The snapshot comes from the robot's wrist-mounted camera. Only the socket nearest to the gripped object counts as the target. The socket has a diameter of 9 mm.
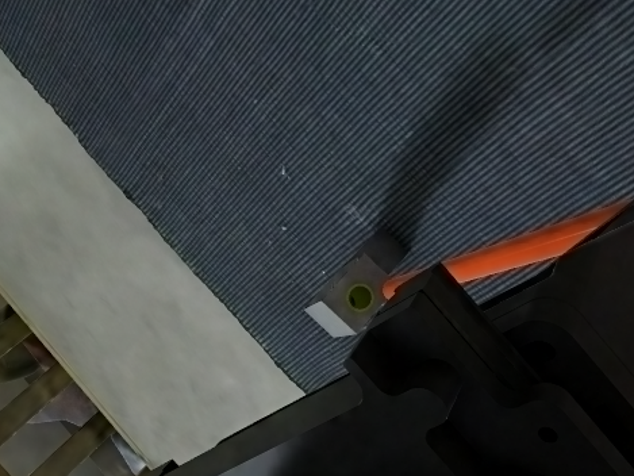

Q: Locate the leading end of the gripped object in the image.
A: (392, 290)
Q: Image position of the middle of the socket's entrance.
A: (360, 297)
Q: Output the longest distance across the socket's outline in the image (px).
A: 23 px
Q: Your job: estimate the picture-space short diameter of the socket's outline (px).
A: 22 px
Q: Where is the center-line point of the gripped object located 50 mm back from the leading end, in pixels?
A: (457, 270)
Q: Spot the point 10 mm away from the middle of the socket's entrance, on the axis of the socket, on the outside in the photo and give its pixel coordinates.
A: (364, 295)
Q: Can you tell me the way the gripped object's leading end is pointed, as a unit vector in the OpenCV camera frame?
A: [-0.45, 0.29, 0.84]
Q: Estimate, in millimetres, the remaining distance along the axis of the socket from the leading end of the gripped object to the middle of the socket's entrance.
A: Hard to tell from nearly end-on: probably 0 to 30 mm. A side view would settle it.
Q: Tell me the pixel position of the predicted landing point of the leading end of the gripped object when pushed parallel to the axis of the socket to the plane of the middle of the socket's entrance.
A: (387, 292)
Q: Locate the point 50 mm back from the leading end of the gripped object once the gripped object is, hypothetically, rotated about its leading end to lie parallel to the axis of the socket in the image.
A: (425, 278)
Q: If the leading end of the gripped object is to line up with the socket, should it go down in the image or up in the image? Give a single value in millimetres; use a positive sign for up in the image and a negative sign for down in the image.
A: -2.3
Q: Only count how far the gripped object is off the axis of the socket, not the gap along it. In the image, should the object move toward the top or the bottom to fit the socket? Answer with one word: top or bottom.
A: bottom
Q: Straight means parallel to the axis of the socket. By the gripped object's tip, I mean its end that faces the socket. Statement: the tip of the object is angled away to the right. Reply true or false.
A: false
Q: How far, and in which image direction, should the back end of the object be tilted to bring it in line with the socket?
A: 13° to the left
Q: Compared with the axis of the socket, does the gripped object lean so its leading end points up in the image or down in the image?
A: Down
